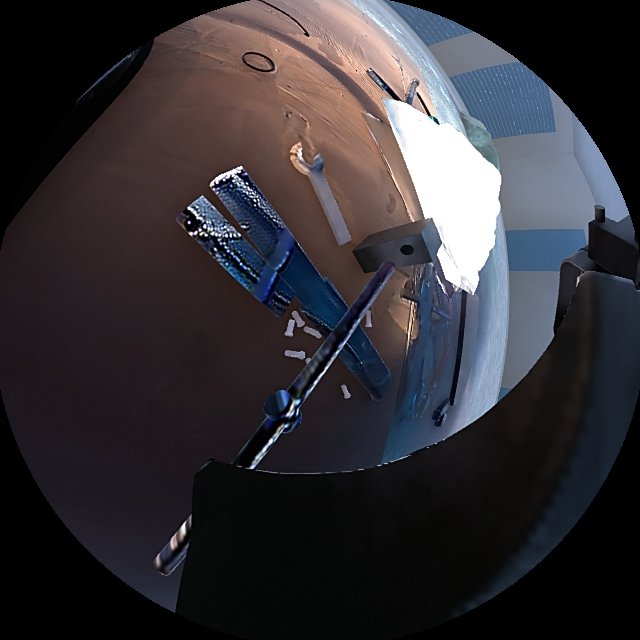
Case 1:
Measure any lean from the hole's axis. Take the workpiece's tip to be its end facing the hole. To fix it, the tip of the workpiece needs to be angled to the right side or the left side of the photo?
It needs to be angled to the right side.
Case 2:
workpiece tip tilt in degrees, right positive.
-2
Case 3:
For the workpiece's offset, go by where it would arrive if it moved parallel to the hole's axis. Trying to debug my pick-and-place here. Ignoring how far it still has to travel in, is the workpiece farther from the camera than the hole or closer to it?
Farther
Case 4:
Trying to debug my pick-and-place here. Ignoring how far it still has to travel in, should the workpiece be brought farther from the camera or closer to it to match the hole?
Closer
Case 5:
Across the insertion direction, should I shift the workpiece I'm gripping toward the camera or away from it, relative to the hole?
I should shift it toward the camera.
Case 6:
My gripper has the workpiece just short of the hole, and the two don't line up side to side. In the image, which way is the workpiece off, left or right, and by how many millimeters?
Left, 3 mm
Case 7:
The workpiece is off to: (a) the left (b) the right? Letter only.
a
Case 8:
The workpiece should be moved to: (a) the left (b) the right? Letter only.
b
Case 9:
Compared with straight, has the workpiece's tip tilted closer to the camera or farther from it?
Farther from the camera.
